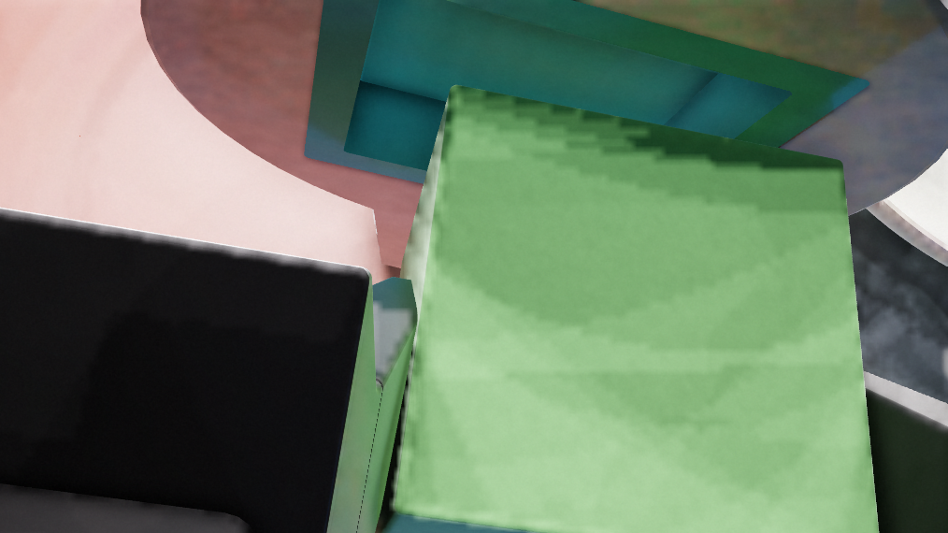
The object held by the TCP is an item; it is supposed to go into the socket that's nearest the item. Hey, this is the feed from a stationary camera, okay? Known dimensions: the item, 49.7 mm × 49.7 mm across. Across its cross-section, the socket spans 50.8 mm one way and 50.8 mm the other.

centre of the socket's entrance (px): (534,126)
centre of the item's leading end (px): (591,216)
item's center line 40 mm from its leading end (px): (578,493)
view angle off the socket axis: 64 deg
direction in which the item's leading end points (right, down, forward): [0.10, -0.90, 0.43]
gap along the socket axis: 0.0101 m
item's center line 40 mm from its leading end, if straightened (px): (557,497)
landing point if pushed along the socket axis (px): (598,152)

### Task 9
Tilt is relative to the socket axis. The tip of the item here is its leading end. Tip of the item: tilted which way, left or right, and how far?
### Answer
3° to the left

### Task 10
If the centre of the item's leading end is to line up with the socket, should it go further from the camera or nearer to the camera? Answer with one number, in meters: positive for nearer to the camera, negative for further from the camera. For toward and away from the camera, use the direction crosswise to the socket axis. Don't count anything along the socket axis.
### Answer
0.0060

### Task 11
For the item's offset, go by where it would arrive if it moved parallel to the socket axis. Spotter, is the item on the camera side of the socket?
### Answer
No

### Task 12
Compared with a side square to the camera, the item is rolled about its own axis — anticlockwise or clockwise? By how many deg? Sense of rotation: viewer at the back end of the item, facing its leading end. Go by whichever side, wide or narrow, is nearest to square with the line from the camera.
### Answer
clockwise, 16 deg

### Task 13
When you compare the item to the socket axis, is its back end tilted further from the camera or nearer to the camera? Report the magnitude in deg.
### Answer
nearer, 9 deg

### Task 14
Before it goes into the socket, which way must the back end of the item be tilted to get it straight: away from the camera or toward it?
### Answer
The back end must be tilted 9° away from the camera.

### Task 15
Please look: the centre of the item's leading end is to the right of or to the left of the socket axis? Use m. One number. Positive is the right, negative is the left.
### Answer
0.0097

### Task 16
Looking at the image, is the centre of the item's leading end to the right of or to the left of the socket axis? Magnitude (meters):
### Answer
right, 0.0097 m

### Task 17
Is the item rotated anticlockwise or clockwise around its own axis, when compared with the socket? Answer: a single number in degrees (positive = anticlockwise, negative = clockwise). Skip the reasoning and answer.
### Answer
3

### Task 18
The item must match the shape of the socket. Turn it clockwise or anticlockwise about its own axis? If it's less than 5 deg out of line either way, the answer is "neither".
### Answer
neither

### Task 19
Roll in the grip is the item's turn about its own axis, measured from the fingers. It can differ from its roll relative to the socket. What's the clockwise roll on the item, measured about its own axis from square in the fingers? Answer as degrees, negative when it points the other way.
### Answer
0
